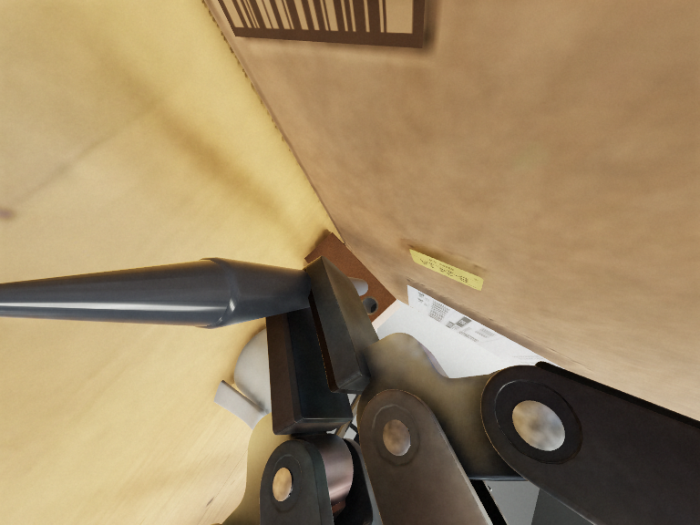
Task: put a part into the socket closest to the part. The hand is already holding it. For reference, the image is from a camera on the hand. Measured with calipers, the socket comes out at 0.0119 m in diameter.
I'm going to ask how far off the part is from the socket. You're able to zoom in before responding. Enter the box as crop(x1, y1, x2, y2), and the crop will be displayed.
crop(330, 260, 430, 360)
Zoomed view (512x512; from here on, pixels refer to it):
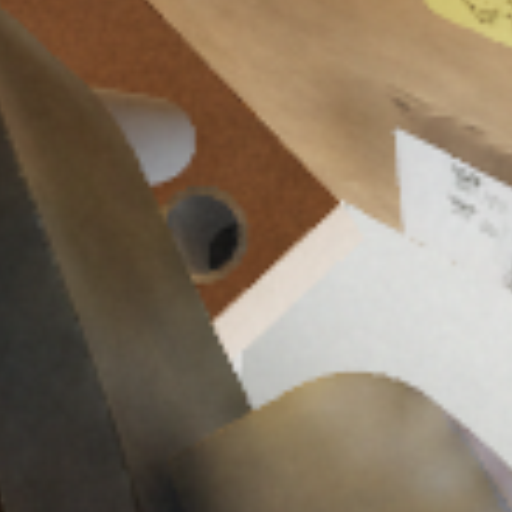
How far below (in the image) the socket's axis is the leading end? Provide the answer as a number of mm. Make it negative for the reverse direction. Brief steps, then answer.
Leading end at (155, 139), socket at (200, 233)
Gap along the axis ≈ 32.6 mm
Pushed straight in, it lands at (205, 179)
Its miss has a component of 54.0 px up in the image
Scale that way ≈ 6.51 px/mm
Offset = 54.0 / 6.51 = 8.3 mm
=> -8.3
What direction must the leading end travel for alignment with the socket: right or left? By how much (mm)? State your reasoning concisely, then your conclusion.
Leading end at (155, 139), socket at (200, 233)
Gap along the axis ≈ 32.6 mm
Pushed straight in, it lands at (205, 179)
Its miss has a component of 6.4 px right
Scale that way ≈ 6.39 px/mm
Offset = 6.4 / 6.39 = 1.0 mm
=> left, 1.0 mm
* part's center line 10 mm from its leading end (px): (140, 140)
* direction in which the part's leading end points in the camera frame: [0.23, 0.10, 0.97]
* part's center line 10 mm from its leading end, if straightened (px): (136, 123)
